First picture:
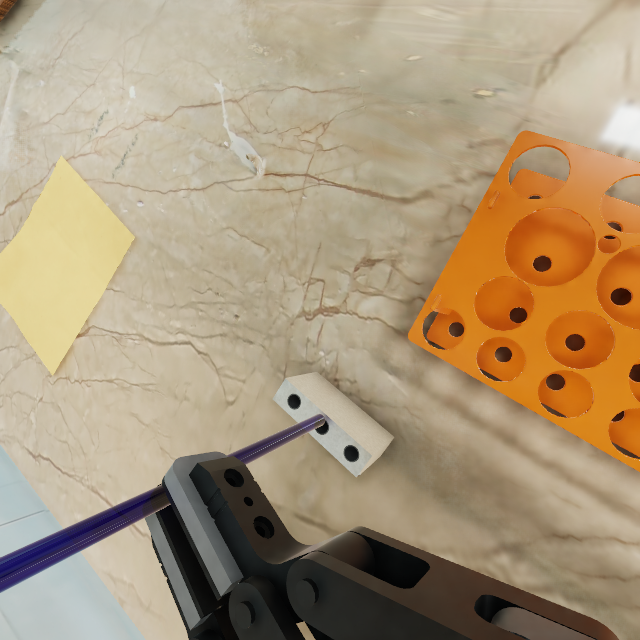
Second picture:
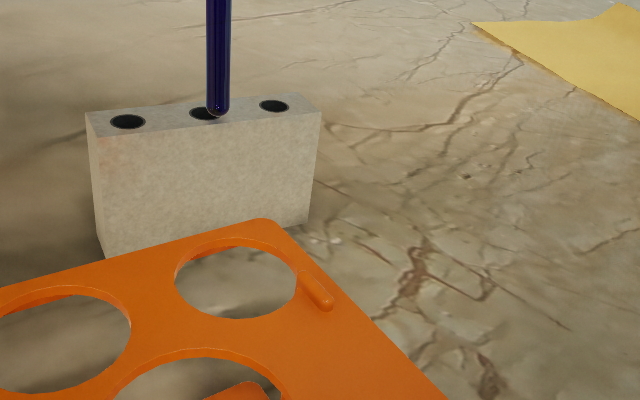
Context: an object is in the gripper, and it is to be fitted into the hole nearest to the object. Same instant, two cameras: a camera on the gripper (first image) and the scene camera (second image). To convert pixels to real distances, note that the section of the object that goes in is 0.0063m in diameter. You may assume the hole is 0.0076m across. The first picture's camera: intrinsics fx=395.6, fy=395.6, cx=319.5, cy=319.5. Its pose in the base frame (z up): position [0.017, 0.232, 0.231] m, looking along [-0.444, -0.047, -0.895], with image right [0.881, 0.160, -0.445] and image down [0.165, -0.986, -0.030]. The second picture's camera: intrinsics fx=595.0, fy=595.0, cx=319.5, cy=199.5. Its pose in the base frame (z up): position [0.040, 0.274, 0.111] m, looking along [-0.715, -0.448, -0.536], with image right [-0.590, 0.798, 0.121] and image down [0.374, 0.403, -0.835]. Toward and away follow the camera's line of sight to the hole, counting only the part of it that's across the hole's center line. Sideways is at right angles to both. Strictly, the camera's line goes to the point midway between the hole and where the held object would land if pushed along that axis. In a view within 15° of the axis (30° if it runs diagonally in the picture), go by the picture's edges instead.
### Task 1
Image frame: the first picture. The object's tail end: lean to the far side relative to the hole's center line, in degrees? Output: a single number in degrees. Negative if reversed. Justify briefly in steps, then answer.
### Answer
Leading end at x=321, y=418
50 mm back along its center line: x=270, y=443
If it were straight, that would be at x=268, y=441
The difference has a component of 1.3 px to the near side
At about 1.98 px/mm, that's 1.3 / 1.98 = 0.7 mm
Its tail end leans asin(0.7 / 50) = 1° that way, so its leading end points to the far side
Final answer: -1
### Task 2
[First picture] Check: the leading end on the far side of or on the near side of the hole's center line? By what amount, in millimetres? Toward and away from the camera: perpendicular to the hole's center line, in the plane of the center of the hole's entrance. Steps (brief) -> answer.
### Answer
The first picture: leading end at x=321, y=418, hole at x=321, y=426
The second picture: leading end at x=217, y=115, hole at x=205, y=113
Let g be the gap along the axis, d the offset away from the first picture's camera, and s the offset downward in the first picture
s ≈ -3.7 mm
In the first picture it looks -1.7 mm out along the axis: 0.49 g + 0.87 d + 0.02 s = -1.7
In the second picture it looks -0.4 mm out along the axis: 0.9 g + 0.42 d + 0.06 s = -0.4
Solving: g = 0.9 mm, d = -2.4 mm
Final answer: Near side, 2.4 mm
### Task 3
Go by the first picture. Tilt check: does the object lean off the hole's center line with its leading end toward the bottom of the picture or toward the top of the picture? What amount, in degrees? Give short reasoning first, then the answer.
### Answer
Leading end at x=321, y=418
50 mm back along its center line: x=270, y=443
If it were straight, that would be at x=268, y=441
The difference has a component of 2.1 px toward the bottom of the picture
At about 2.46 px/mm, that's 2.1 / 2.46 = 0.9 mm
Its tail end leans asin(0.9 / 50) = 1° that way, so its leading end points toward the top of the picture
Final answer: Up, 1°
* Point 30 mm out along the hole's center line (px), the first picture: x=293, y=440
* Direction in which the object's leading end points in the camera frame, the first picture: [0.43, 0.02, 0.90]
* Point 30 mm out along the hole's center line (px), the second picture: x=207, y=2
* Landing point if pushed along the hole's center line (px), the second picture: x=217, y=118
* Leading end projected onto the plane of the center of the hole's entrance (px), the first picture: x=322, y=418
